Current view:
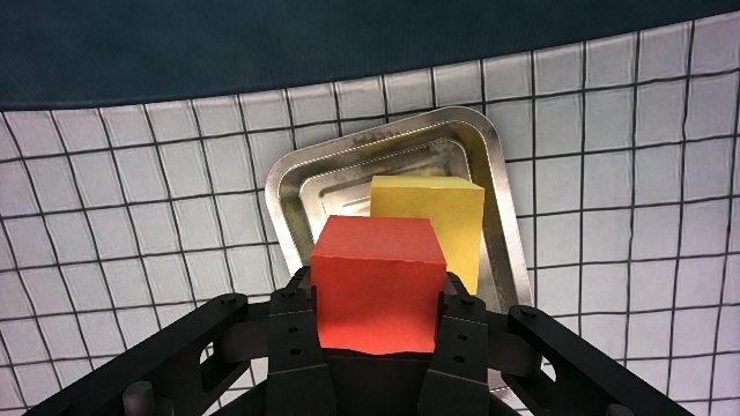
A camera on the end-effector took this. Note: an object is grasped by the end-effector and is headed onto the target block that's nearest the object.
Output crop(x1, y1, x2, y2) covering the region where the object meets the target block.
crop(180, 60, 520, 400)
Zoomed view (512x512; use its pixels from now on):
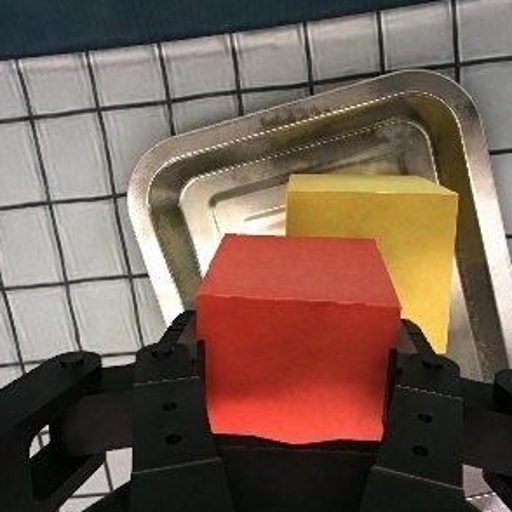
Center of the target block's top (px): [368, 274]
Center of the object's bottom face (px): [297, 301]
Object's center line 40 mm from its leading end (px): [295, 369]
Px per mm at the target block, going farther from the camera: 2.3
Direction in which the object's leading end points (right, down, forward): [0.03, -0.31, 0.95]
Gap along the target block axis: 32.4 mm
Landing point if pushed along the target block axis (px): [297, 273]
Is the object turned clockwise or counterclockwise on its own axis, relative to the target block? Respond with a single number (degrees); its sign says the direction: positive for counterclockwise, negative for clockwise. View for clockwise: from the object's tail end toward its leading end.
-1
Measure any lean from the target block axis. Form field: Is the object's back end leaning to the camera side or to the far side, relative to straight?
The back end leans 6° to the far side.
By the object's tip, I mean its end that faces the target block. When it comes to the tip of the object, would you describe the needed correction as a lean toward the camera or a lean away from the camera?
Away
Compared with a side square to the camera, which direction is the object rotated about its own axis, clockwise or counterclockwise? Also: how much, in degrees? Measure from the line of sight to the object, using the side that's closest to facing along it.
Clockwise, 1 degree
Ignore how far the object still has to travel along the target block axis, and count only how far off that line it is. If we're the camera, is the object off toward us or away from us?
toward us
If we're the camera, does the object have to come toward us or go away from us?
away from us
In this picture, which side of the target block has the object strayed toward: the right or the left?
It has strayed toward the left.
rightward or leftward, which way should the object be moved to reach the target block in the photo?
rightward
